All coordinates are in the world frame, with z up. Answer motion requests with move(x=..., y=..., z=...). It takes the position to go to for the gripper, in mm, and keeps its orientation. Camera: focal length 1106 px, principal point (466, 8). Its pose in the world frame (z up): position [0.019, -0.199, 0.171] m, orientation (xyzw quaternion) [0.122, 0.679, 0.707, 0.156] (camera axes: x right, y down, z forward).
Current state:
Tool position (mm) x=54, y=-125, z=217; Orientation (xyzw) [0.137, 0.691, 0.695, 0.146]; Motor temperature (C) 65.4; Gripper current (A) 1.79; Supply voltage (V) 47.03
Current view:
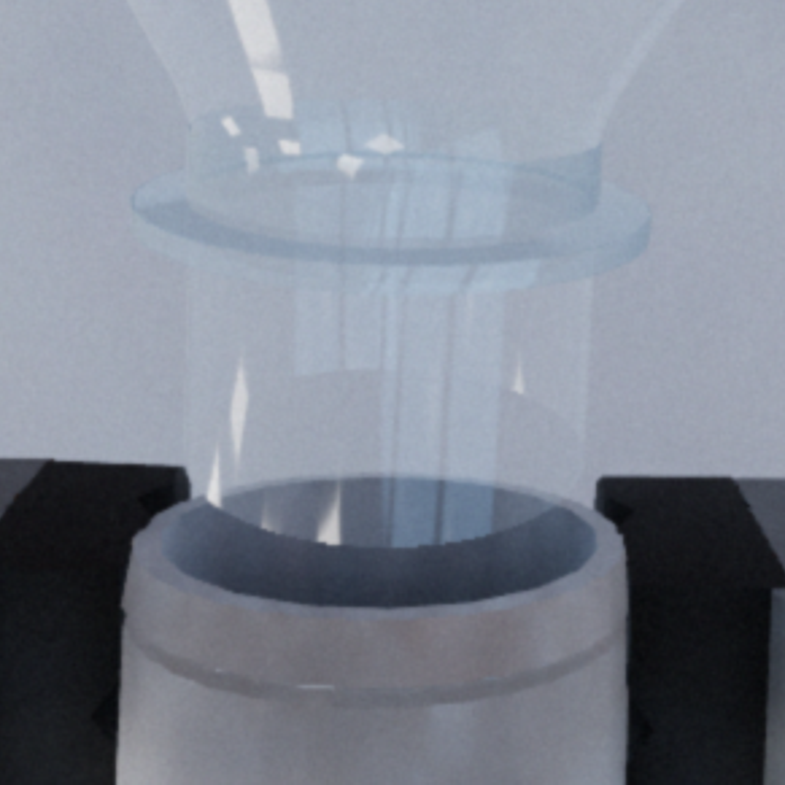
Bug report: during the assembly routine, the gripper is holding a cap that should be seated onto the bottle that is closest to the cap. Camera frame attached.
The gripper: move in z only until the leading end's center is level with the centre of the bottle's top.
move(x=54, y=-125, z=198)

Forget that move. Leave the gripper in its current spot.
move(x=54, y=-125, z=217)

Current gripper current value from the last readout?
1.79 A
